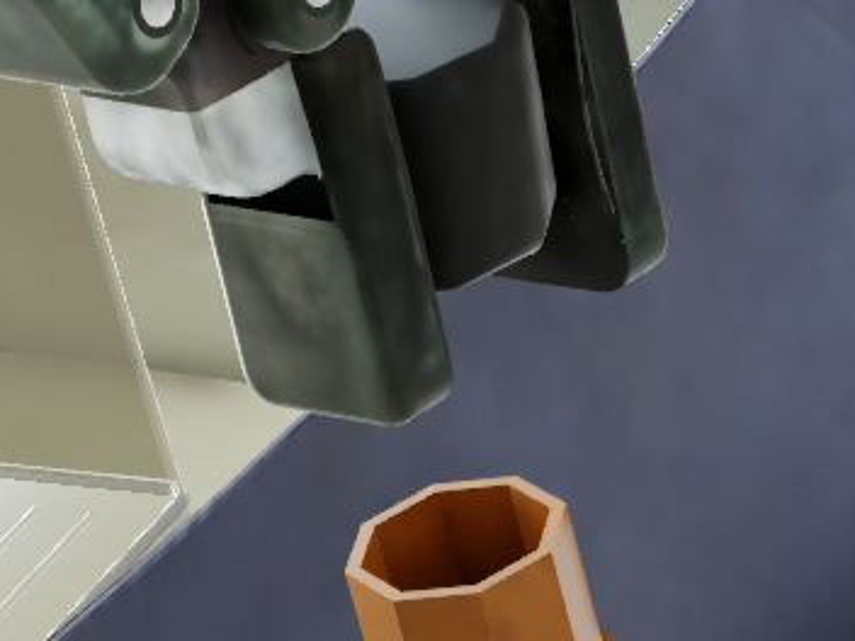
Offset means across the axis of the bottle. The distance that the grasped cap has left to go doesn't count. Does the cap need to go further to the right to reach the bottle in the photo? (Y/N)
N

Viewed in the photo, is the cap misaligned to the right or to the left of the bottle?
Right

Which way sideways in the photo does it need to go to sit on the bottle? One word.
left

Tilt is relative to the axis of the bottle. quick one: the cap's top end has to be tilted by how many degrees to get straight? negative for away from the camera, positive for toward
+3°

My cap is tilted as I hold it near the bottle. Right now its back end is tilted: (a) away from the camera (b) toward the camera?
a

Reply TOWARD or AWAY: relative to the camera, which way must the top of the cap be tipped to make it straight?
TOWARD

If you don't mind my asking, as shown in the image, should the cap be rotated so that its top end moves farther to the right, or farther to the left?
Its top end should move 4° farther to the left.

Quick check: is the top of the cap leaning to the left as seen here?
No.
